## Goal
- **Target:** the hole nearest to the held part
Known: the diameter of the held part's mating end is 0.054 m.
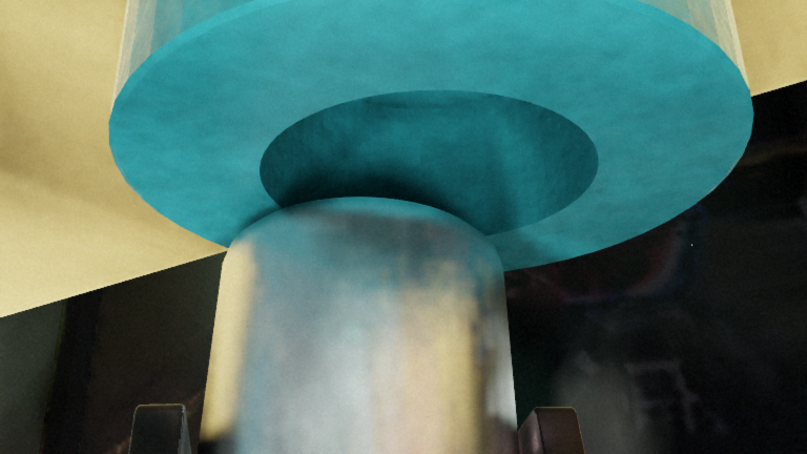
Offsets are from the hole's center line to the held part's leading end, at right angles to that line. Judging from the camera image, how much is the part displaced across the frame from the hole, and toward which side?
11.5 mm toward the left
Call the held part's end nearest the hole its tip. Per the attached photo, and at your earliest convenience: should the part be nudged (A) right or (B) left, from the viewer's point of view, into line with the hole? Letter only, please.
A
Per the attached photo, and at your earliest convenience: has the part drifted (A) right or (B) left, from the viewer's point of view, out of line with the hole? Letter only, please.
B
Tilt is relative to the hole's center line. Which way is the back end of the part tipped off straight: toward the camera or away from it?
The back end is tipped toward the camera.
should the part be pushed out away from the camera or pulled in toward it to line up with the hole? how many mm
pulled in toward the camera, 26.7 mm
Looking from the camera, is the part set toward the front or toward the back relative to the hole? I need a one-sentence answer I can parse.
It is set toward the back.
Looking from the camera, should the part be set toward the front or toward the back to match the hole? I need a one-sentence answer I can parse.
It should be set toward the front.
